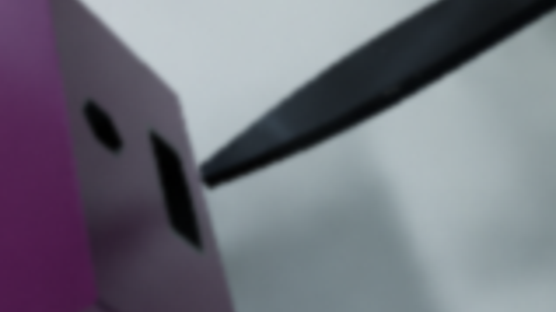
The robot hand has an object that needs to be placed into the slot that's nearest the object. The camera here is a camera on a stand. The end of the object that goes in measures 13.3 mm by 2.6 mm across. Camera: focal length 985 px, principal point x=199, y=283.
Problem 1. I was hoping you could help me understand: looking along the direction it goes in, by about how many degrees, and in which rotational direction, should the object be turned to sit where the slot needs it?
13° counterclockwise
